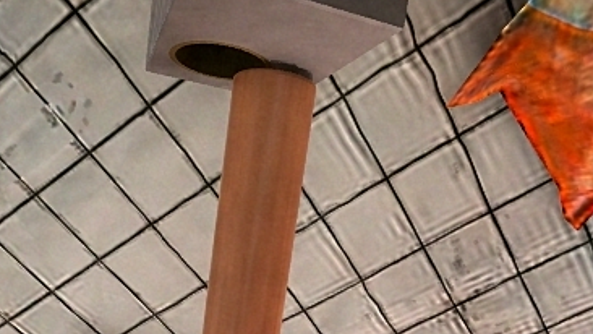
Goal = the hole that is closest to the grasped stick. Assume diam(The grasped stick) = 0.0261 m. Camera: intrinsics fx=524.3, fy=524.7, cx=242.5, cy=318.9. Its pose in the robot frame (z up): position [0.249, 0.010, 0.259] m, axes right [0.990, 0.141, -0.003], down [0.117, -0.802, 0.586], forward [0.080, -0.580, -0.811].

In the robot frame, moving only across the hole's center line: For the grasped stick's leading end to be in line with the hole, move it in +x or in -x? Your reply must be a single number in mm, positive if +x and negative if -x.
-17.3
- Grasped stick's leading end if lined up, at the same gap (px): (220, 67)
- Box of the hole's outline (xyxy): [175, 43, 266, 78]
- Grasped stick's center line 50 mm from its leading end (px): (253, 241)
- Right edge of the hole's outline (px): (266, 69)

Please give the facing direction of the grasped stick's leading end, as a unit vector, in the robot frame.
[0.00, 0.90, -0.44]
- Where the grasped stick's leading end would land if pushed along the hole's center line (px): (275, 75)

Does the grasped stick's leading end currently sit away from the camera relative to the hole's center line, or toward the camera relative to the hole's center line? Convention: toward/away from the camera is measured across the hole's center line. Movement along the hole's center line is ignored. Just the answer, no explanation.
Away
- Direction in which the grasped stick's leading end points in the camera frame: [0.13, -0.98, -0.17]
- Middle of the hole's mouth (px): (220, 62)

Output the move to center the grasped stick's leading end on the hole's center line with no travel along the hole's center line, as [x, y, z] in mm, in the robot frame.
[-17.3, 1.8, 3.3]

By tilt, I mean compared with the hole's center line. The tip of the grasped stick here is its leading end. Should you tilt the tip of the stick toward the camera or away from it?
away
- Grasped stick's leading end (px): (275, 80)
